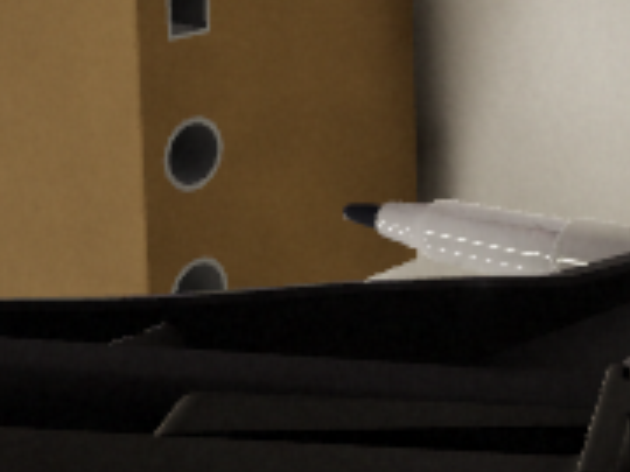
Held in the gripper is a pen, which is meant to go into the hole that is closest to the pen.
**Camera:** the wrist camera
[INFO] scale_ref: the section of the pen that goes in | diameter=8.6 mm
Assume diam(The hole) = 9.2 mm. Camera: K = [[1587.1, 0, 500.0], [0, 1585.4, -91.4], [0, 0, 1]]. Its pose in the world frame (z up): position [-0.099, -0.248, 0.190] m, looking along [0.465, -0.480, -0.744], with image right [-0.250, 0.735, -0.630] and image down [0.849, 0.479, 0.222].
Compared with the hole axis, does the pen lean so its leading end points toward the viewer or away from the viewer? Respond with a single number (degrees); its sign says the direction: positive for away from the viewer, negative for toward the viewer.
-6.0

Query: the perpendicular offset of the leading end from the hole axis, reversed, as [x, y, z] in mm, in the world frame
[-2.4, -1.2, 0.1]

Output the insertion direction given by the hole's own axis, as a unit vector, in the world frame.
[0.43, -0.90, 0.00]

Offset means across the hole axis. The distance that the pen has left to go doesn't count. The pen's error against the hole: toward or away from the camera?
Away

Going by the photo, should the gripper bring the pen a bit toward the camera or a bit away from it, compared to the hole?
A bit toward the camera, 1 mm.

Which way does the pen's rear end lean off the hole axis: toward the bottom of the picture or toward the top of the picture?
Up

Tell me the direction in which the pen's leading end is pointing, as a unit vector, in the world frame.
[0.41, -0.90, 0.11]
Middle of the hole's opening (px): (193, 153)
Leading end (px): (344, 210)
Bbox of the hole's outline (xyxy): [168, 123, 217, 184]
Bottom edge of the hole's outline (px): (184, 184)
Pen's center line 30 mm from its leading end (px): (531, 248)
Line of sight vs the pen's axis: 53.2°
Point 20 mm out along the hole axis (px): (286, 177)
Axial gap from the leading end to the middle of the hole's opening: 31 mm
